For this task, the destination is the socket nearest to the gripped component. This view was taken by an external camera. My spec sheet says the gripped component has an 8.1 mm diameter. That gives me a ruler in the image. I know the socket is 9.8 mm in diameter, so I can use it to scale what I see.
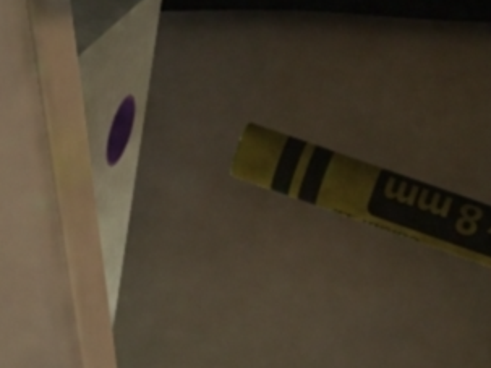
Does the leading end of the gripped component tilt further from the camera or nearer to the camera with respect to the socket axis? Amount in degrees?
Nearer, 7.9 degrees
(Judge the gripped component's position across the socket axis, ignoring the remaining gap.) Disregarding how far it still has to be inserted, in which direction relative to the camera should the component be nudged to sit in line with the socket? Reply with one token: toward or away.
toward
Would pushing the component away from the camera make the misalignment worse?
Yes
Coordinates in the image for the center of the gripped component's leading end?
(239, 148)
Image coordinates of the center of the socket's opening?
(120, 130)
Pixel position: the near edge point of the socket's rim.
(111, 127)
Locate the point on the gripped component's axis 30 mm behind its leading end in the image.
(443, 219)
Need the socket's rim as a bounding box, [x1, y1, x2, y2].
[107, 97, 134, 163]
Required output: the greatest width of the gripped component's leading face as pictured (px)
57 px
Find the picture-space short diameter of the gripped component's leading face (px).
6 px
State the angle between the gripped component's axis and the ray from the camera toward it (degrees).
84.1 degrees
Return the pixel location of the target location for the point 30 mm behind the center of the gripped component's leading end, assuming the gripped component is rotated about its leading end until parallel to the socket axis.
(444, 207)
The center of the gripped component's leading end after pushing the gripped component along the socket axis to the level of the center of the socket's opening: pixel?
(128, 116)
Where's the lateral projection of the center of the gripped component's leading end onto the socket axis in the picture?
(231, 163)
